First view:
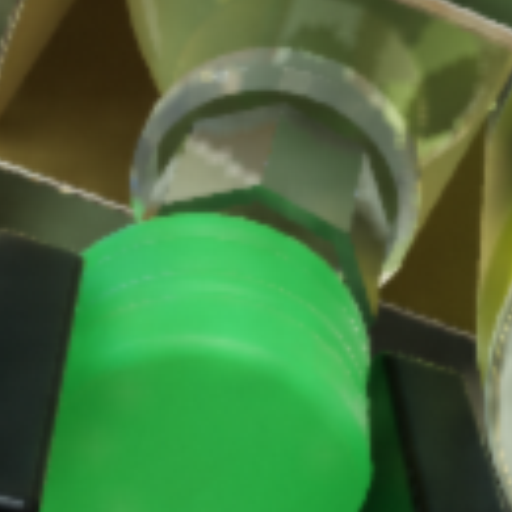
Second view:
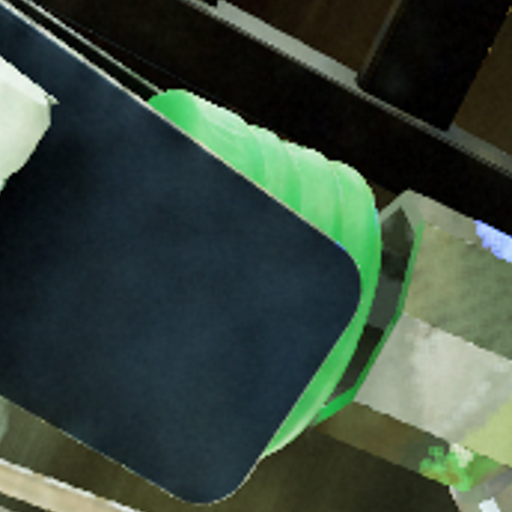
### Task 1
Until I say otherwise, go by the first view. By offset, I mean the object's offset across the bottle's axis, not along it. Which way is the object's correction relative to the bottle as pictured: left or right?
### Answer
Right
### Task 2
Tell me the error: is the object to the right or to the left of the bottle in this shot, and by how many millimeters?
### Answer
To the left, 2.2 millimeters
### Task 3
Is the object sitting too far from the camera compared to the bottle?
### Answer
Yes
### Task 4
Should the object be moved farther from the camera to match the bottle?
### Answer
No
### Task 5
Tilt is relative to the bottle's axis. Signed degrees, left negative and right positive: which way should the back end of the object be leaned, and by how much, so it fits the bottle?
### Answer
-7°
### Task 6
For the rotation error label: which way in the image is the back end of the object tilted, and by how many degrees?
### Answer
Right, 7°
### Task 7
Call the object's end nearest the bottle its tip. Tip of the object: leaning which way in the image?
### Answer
Left
